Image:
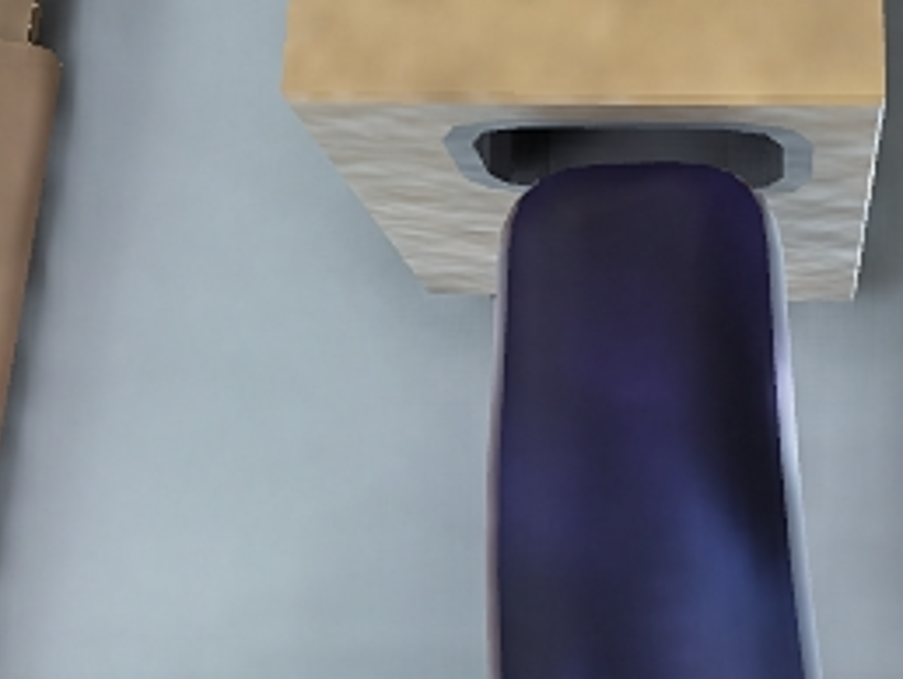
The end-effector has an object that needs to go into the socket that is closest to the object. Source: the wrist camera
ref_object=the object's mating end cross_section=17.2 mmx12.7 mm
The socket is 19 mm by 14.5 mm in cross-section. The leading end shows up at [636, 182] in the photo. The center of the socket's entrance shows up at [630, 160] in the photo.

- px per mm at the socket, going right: 16.0
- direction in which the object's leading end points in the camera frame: [0.00, -0.86, 0.52]
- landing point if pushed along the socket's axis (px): [637, 146]

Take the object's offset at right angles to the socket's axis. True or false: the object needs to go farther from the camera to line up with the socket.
True

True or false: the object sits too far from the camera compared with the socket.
False

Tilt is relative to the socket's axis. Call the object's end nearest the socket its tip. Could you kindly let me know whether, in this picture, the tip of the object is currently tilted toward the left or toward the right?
The tip is tilted toward the left.

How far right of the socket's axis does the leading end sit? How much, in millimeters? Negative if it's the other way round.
0.4

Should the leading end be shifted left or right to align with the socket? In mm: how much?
left, 0.4 mm

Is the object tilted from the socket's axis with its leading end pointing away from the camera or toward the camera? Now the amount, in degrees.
away, 7.2°

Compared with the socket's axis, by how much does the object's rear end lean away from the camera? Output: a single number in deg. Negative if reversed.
-7.2
